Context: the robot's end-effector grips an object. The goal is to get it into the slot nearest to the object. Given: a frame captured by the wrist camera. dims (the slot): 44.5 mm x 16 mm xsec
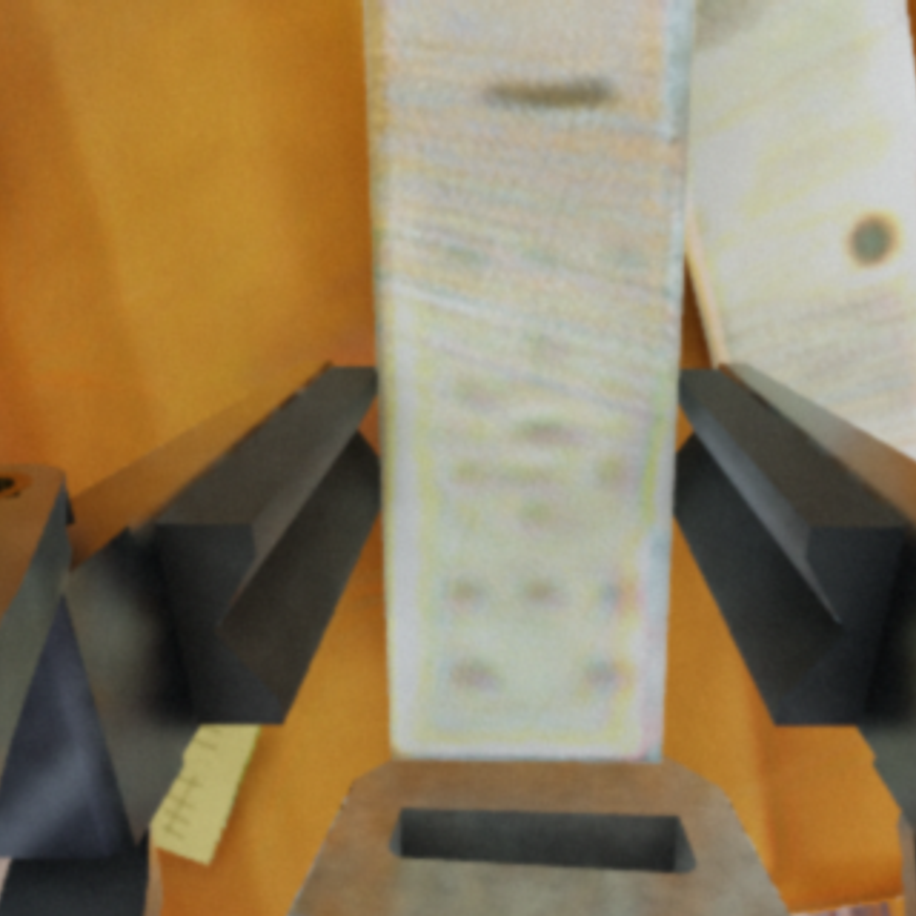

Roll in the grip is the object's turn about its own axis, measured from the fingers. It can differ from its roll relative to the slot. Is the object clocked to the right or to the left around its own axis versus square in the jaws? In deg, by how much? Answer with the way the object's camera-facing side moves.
left, 1 deg
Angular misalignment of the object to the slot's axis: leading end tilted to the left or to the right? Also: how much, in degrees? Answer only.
right, 1 deg
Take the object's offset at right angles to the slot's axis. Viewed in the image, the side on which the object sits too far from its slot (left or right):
Left
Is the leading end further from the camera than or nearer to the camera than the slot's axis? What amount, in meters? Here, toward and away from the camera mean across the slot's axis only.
further, 0.012 m
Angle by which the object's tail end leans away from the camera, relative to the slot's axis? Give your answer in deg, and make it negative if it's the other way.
0
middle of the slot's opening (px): (540, 838)
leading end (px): (525, 749)
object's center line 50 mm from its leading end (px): (527, 439)
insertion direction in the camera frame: [-0.03, 0.99, 0.16]
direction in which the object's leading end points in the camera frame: [-0.01, 0.99, 0.16]
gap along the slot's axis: 0.009 m
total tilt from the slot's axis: 1 deg
